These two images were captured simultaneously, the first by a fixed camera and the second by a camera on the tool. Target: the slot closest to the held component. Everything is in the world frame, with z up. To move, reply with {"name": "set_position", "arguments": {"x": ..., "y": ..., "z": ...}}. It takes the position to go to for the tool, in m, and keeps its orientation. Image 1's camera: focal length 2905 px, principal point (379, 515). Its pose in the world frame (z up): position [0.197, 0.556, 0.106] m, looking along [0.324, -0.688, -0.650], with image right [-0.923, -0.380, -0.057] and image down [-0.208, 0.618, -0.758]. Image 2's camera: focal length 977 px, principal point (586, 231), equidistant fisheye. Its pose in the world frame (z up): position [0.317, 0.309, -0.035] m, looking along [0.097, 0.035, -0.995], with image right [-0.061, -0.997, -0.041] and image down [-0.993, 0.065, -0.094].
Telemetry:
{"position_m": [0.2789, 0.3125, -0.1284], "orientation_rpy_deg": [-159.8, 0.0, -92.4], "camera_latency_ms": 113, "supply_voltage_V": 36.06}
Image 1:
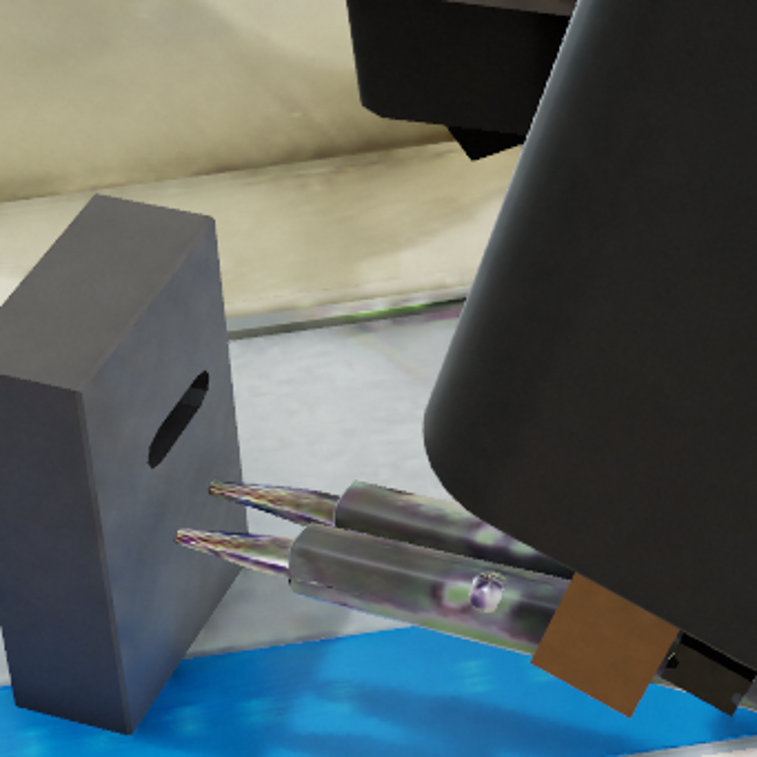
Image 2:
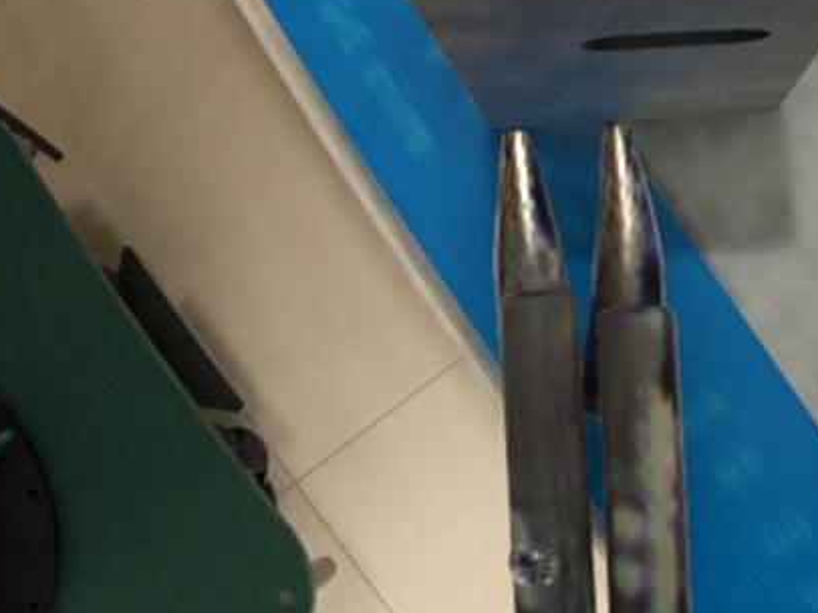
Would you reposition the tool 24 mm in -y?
{"name": "set_position", "arguments": {"x": 0.2789, "y": 0.2885, "z": -0.1284}}
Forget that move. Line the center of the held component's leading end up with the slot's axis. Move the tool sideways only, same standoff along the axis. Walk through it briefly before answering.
Now at [0.2789, 0.3125, -0.1284]
Move by [0.0000, -0.0112, 0.0044]
x: 0.2789 + 0.0000 = 0.2789
y: 0.3125 - 0.0112 = 0.3013
z: -0.1284 + 0.0044 = -0.1240
Answer: {"name": "set_position", "arguments": {"x": 0.2789, "y": 0.3013, "z": -0.1240}}
